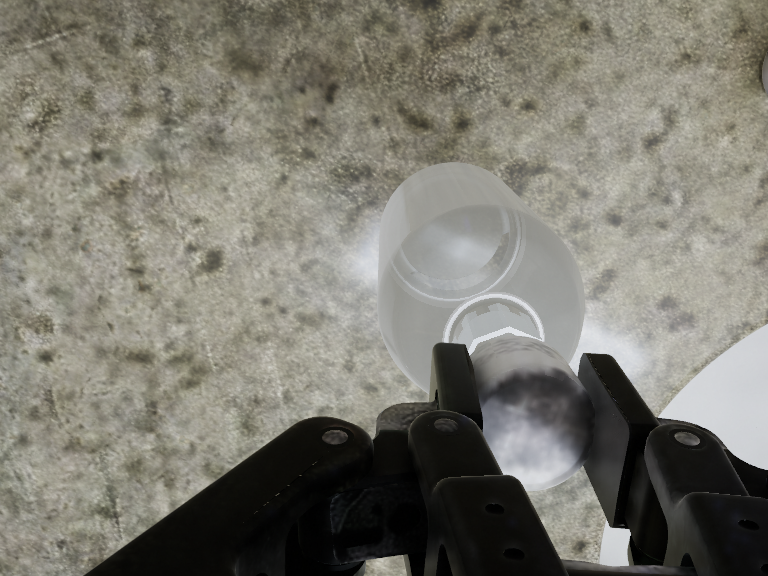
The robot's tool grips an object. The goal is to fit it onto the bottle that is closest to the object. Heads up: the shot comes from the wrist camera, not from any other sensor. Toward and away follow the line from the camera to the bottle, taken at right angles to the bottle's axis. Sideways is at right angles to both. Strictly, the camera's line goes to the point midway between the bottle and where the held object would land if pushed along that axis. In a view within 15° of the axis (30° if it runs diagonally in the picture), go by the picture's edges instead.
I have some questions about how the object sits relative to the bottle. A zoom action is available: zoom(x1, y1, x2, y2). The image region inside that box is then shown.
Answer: zoom(420, 270, 610, 460)
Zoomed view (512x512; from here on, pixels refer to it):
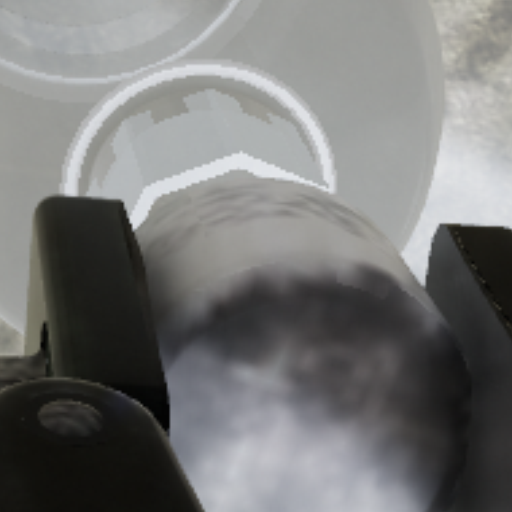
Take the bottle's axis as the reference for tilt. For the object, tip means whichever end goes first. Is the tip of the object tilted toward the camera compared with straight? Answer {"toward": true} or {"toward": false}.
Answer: {"toward": false}
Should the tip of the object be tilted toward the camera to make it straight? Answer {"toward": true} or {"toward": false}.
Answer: {"toward": true}
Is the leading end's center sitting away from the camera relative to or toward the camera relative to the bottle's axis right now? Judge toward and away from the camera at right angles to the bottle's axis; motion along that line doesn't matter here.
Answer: Away
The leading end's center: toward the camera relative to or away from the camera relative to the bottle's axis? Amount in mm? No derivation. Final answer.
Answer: Away, 2.8 mm
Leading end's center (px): (253, 334)
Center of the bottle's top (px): (231, 274)
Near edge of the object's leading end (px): (196, 188)
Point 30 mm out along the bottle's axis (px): (290, 424)
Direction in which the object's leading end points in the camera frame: [0.01, -0.22, 0.97]
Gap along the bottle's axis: 7.4 mm
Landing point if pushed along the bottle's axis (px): (240, 301)
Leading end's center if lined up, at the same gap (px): (243, 306)
